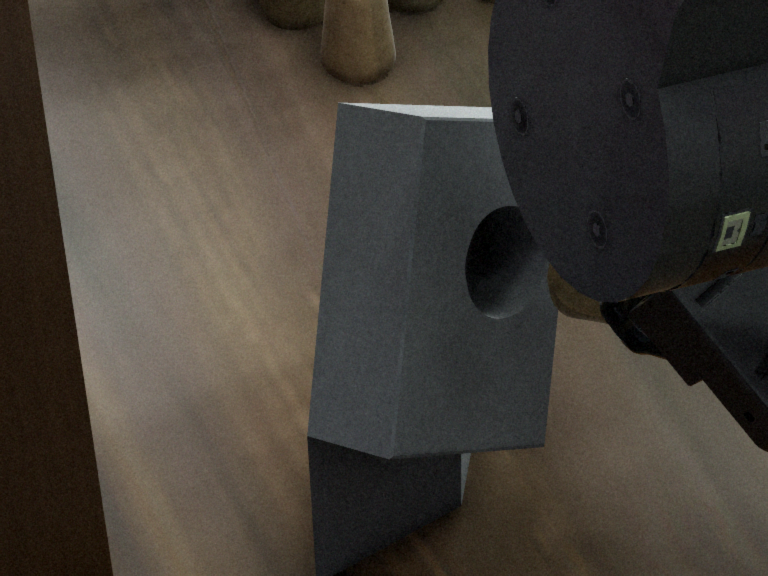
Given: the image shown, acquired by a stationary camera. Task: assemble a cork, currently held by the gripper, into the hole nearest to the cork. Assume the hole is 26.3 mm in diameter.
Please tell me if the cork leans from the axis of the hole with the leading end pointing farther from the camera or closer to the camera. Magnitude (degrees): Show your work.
Leading end at [583, 271]
10 mm back along its center line: [612, 280]
If it were straight, that would be at [615, 278]
The difference has a component of 3.1 px closer to the camera
At about 2.97 px/mm, that's 3.1 / 2.97 = 1.0 mm
Its rear end leans asin(1.0 / 10) = 6° that way, so its leading end points farther from the camera
Final answer: farther, 6 degrees
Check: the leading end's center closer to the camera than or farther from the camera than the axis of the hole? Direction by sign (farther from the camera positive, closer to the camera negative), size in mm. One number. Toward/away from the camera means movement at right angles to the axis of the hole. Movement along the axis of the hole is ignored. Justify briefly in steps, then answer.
Leading end at [583, 271], hole at [506, 261]
Gap along the axis ≈ 19.5 mm
Pushed straight in, it lands at [521, 258]
Its miss has a component of 14.0 px farther from the camera
Scale that way ≈ 2.99 px/mm
Offset = 14.0 / 2.99 = 4.7 mm
Final answer: 4.7
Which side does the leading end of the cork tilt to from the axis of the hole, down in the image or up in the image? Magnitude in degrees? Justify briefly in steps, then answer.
Leading end at [583, 271]
10 mm back along its center line: [612, 280]
If it were straight, that would be at [615, 278]
The difference has a component of 2.5 px down in the image
At about 4.5 px/mm, that's 2.5 / 4.5 = 0.6 mm
Its rear end leans asin(0.6 / 10) = 3° that way, so its leading end points up in the image
Final answer: up, 3 degrees
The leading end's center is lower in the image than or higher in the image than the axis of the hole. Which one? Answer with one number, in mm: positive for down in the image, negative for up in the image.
-1.4
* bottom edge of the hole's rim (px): [494, 318]
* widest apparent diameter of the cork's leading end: 94 px
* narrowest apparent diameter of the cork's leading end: 70 px
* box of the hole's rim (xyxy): [465, 205, 545, 318]
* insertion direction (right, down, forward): [-0.68, -0.16, 0.71]
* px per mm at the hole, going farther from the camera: 3.0
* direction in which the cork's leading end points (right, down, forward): [-0.59, -0.19, 0.78]
